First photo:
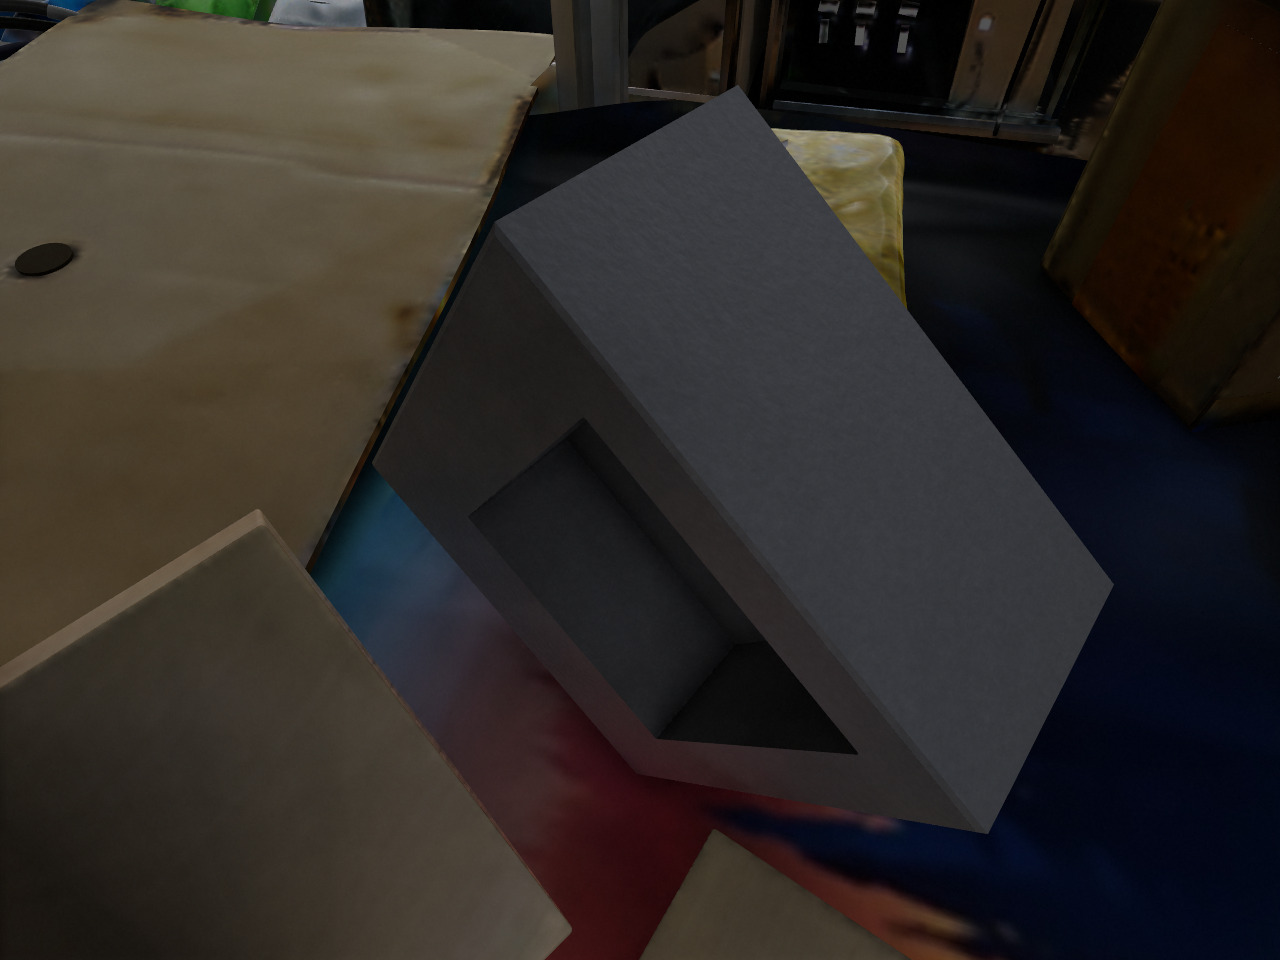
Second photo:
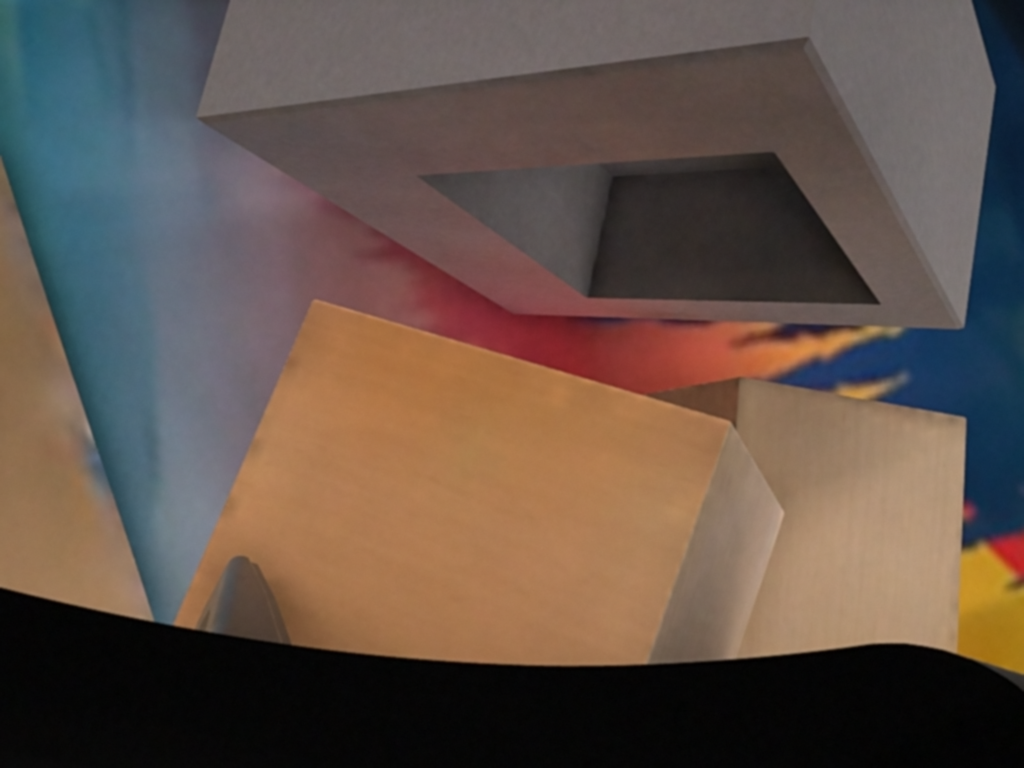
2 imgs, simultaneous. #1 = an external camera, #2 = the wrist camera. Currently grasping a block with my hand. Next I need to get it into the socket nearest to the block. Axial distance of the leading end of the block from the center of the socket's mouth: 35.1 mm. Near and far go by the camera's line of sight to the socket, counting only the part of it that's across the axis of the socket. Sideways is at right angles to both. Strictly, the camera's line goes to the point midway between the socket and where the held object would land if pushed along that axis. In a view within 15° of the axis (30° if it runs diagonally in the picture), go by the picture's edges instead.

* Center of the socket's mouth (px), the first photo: (627, 614)
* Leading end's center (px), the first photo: (388, 681)
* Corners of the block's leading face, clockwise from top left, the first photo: (258, 507), (454, 765), (575, 931), (263, 522)
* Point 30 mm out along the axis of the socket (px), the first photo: (496, 749)
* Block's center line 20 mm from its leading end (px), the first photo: (257, 781)
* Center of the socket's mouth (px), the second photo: (657, 242)
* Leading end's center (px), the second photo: (570, 414)
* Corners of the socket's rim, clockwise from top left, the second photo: (415, 175), (774, 151), (881, 304), (586, 298)
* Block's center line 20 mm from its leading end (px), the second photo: (522, 540)
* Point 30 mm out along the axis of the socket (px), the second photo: (624, 411)
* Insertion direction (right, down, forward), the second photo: [0.21, -0.96, 0.18]
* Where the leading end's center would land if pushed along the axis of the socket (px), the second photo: (614, 197)
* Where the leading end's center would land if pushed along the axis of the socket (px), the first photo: (560, 529)
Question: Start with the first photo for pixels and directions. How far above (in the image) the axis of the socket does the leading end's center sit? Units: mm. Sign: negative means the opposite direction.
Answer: 18
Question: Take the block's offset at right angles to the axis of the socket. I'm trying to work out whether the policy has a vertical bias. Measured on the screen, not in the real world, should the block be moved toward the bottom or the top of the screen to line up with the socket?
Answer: Bottom
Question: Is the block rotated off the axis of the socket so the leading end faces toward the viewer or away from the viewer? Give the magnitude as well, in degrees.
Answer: Toward, 7°
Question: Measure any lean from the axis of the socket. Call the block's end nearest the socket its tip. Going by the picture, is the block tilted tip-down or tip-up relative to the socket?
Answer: tip-down
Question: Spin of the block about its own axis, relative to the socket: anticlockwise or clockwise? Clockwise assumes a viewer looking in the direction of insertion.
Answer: Clockwise
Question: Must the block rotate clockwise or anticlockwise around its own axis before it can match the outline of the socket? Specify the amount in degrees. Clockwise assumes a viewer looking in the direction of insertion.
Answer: Anticlockwise, 12°
